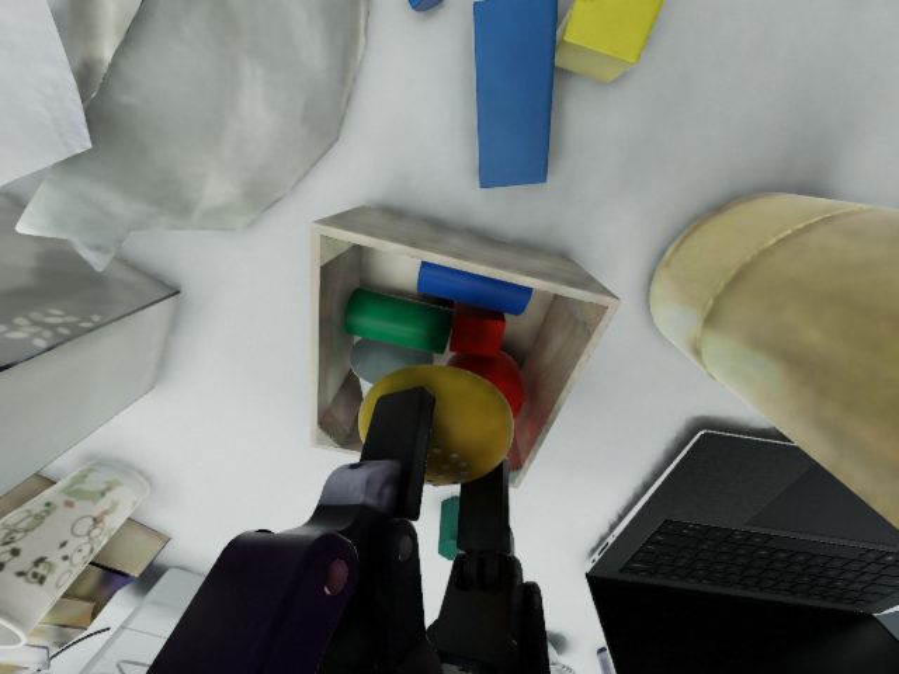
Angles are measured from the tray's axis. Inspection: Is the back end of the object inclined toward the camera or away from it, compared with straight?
The back end is inclined 7.9° away from the camera.
